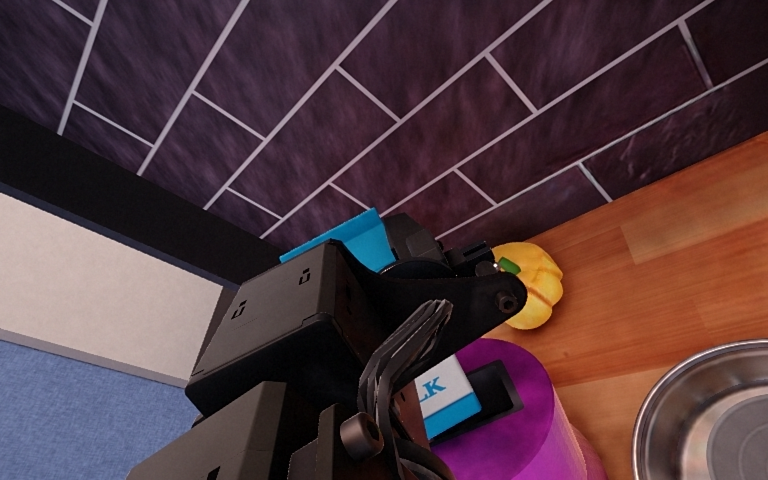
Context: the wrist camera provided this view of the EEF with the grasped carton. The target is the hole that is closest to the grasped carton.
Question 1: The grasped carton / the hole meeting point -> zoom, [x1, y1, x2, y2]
[230, 90, 620, 480]
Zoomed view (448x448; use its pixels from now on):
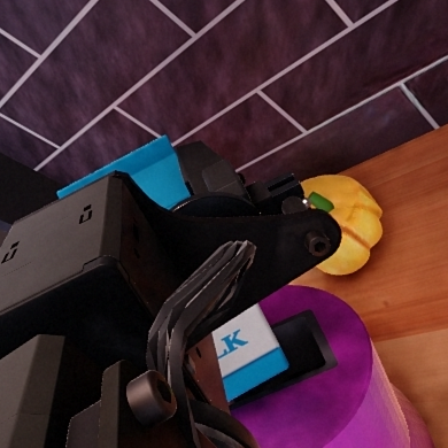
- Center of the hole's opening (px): (262, 360)
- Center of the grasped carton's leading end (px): (229, 377)
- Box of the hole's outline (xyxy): [207, 315, 327, 410]
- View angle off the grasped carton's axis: 55.3°
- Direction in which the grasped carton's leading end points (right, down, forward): [0.46, 0.87, 0.18]
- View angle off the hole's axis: 44.5°
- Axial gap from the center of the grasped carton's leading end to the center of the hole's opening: 5.0 mm
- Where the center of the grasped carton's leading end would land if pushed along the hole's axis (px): (234, 385)
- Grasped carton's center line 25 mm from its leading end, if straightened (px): (201, 332)
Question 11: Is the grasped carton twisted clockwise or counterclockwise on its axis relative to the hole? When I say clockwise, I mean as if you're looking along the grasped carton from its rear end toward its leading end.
Counterclockwise
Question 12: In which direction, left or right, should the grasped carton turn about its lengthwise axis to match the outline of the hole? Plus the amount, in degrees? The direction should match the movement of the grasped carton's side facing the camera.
9.4° left
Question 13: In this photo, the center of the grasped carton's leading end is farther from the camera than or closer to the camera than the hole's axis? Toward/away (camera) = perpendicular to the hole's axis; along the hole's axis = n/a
Closer
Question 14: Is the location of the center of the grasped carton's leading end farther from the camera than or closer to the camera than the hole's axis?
Closer
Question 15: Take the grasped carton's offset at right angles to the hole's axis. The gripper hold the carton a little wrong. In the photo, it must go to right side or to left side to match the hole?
Right side
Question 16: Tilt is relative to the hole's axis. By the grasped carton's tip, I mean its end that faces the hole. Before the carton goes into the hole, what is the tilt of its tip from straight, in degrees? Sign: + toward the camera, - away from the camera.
+10.5°
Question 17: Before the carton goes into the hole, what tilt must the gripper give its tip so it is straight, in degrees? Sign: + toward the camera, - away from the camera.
-10.5°
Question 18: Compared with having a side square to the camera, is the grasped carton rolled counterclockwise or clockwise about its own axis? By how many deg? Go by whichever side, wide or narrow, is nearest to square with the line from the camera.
4.5° clockwise
